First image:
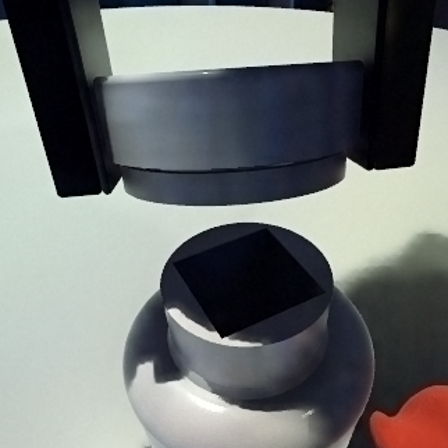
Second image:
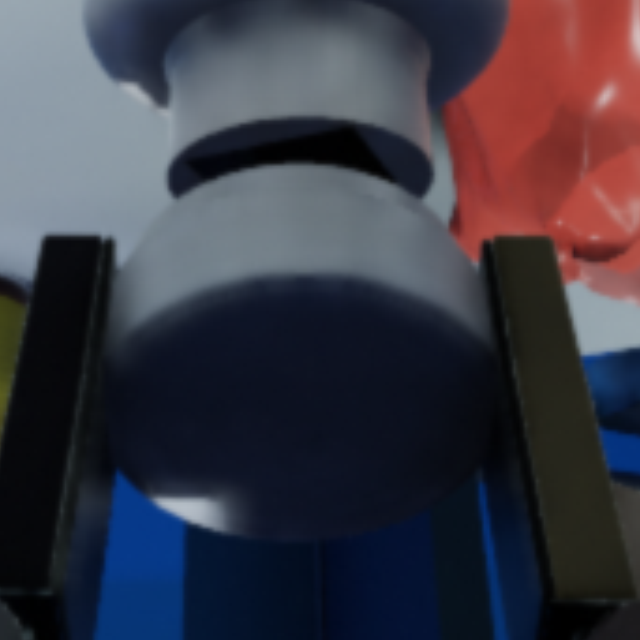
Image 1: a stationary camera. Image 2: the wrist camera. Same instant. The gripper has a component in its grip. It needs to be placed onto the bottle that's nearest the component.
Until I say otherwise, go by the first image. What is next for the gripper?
Tilt the component's rear end 21° toward the camera, pivoting on its leading end. Shift the component 1.5 mm right and 7.5 mm toward the camera. Then guide it straight on.
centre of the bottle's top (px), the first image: (246, 276)
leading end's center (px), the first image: (234, 175)
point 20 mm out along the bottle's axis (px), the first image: (244, 182)
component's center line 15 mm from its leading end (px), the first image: (227, 73)
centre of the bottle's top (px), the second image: (300, 181)
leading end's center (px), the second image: (296, 291)
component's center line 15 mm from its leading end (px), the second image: (299, 413)
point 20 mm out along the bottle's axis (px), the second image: (304, 351)
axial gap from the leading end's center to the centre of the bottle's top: 16.3 mm
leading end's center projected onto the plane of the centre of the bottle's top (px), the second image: (292, 151)
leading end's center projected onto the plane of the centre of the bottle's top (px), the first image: (237, 249)

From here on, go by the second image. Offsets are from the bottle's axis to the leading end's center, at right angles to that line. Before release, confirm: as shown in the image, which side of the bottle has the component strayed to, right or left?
Left

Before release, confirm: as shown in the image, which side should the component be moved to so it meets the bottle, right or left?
Right
